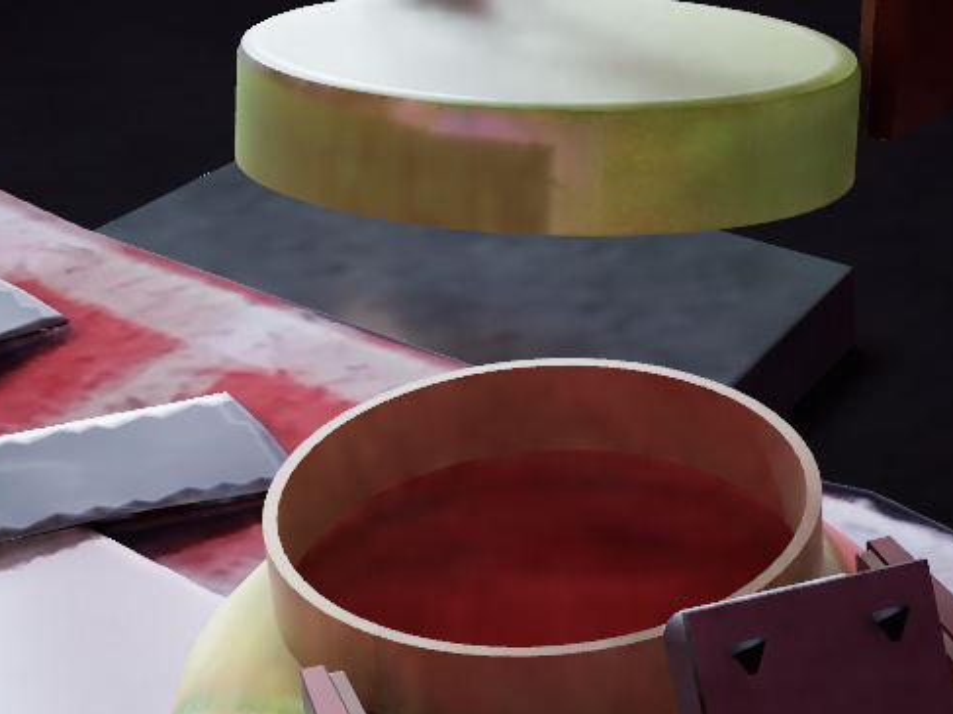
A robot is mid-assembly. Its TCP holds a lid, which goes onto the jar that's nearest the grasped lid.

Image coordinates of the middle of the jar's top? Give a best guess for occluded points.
[539, 495]

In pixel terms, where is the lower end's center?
[543, 160]

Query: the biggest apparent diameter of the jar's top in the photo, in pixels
561 px

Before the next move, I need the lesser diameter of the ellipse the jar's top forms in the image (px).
296 px

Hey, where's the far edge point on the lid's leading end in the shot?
[530, 97]

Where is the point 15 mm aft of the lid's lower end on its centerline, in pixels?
[548, 51]

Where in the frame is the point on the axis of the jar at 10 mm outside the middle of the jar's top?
[535, 434]

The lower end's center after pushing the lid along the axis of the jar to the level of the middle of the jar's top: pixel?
[562, 440]

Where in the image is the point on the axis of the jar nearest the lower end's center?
[518, 210]

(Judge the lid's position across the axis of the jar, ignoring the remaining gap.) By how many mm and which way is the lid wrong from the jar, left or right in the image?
3.8 mm right

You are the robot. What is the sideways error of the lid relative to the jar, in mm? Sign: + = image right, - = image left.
+3.8 mm

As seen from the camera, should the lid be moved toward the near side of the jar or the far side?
near

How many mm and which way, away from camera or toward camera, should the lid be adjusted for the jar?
14.6 mm toward the camera.

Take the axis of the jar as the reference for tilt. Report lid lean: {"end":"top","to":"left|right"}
{"end":"top","to":"right"}

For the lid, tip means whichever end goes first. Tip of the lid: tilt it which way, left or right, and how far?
6.3° to the right

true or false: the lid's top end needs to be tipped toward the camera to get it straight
true

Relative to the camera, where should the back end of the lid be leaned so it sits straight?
Toward the camera
